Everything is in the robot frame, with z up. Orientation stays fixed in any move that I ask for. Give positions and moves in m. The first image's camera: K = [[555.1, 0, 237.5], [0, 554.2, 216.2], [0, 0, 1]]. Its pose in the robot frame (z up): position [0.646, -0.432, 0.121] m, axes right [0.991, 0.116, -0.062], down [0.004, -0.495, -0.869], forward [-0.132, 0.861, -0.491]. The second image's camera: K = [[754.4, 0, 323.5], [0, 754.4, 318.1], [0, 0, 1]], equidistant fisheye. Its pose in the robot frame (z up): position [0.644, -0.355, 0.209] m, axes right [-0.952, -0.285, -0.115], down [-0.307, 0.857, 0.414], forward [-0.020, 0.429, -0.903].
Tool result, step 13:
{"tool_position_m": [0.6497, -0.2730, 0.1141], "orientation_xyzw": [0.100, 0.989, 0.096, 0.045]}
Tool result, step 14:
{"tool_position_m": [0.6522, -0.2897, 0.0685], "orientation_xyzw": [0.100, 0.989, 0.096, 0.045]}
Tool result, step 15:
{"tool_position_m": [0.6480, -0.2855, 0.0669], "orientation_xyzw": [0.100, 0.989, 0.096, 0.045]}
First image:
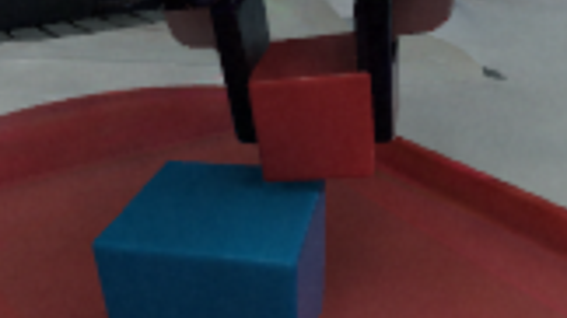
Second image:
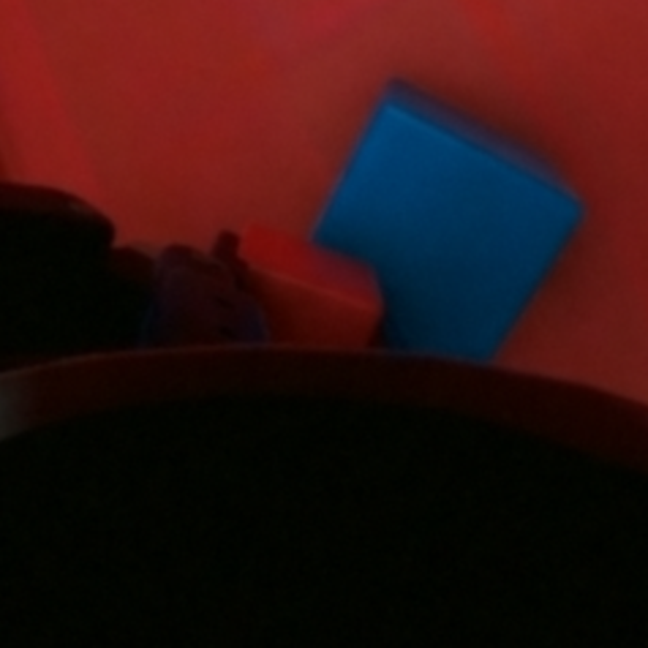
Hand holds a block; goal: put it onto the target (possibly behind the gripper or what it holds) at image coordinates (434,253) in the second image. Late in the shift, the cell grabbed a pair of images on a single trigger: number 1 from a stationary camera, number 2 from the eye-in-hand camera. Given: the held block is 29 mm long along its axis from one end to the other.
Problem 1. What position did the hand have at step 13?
[0.6497, -0.2730, 0.1141]
